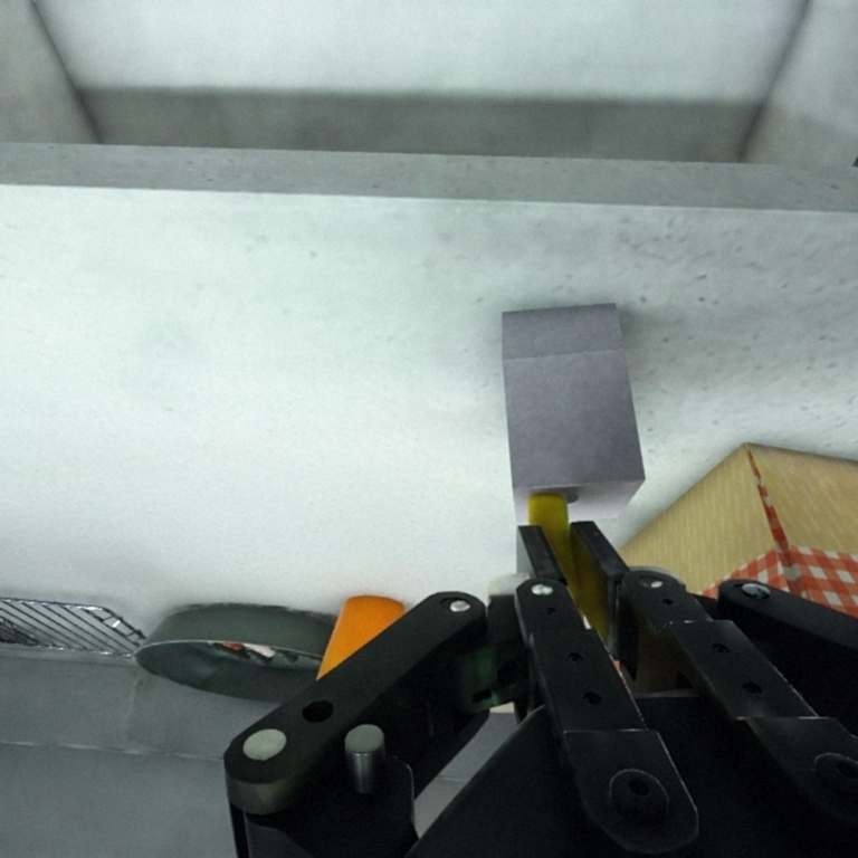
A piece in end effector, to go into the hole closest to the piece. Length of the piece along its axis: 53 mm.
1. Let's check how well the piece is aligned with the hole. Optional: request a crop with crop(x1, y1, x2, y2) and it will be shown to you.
crop(490, 460, 620, 590)
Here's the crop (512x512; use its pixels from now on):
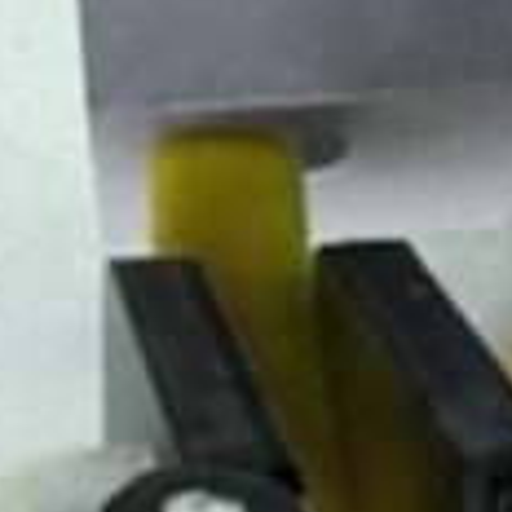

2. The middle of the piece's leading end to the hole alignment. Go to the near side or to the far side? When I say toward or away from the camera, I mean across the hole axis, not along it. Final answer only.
Far side

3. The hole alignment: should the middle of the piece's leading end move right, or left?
Right

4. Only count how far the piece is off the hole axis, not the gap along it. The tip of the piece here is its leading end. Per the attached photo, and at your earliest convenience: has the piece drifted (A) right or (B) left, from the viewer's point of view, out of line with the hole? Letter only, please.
B

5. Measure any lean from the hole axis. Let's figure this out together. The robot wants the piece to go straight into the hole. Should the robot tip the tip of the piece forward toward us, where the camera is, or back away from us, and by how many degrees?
Forward toward us, 8 degrees.

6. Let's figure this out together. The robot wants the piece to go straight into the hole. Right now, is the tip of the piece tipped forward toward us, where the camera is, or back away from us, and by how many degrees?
Back away from us, 8 degrees.

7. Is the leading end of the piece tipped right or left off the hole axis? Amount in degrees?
0°
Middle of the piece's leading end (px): (220, 140)
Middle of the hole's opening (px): (248, 156)
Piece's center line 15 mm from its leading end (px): (238, 322)
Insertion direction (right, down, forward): [-0.02, -0.93, 0.35]
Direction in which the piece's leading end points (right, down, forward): [0.01, -0.88, 0.48]
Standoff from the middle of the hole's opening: 0.4 mm
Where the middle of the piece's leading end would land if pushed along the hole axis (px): (220, 135)
